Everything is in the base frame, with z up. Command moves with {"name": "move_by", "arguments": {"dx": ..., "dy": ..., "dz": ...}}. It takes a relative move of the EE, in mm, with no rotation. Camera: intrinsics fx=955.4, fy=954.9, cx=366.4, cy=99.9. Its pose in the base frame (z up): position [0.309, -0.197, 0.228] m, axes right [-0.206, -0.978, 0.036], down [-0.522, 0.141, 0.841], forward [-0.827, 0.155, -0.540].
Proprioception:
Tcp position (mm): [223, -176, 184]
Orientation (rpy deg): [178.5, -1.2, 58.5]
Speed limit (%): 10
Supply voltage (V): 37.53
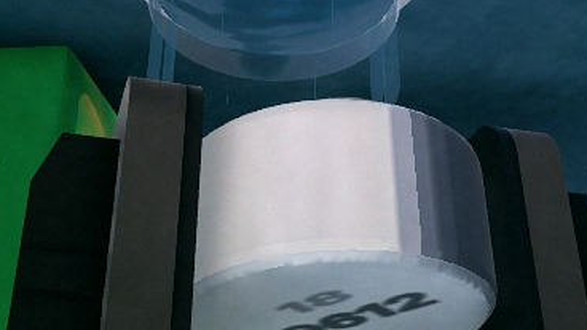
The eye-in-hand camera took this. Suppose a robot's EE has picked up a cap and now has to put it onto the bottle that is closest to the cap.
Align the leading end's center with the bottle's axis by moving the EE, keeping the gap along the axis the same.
{"name": "move_by", "arguments": {"dx": 9, "dy": 4, "dz": 0}}
